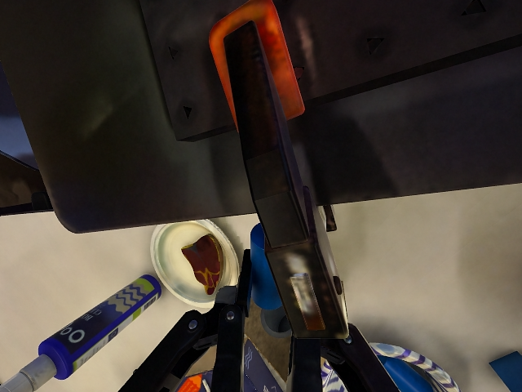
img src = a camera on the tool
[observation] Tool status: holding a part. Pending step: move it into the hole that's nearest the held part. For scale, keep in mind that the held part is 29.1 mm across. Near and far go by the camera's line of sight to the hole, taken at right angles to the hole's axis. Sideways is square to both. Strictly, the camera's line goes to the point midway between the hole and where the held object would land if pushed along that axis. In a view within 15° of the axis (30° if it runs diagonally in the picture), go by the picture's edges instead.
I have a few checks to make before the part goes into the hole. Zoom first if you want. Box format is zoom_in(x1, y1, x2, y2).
zoom_in(230, 250, 330, 350)
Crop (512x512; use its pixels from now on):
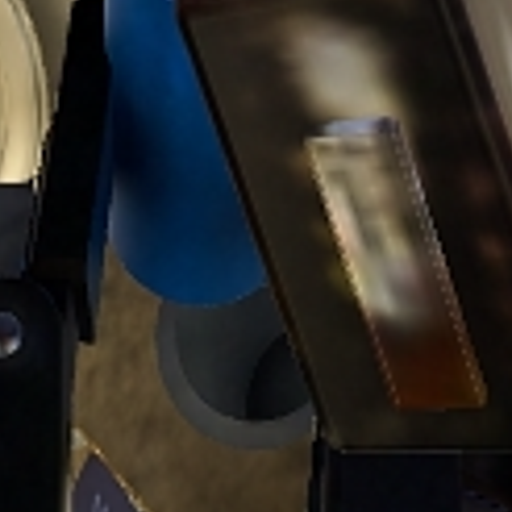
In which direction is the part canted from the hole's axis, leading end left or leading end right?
Left
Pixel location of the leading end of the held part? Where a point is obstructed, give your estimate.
(198, 213)
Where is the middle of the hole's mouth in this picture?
(259, 317)
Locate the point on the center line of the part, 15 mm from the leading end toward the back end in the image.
(203, 151)
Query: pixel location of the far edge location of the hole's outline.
(211, 250)
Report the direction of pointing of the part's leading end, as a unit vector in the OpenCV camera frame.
[-0.02, 0.86, 0.52]
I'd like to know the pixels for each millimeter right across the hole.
6.1
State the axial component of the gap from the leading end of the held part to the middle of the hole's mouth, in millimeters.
34.1
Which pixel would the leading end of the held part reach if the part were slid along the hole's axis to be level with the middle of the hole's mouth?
(272, 315)
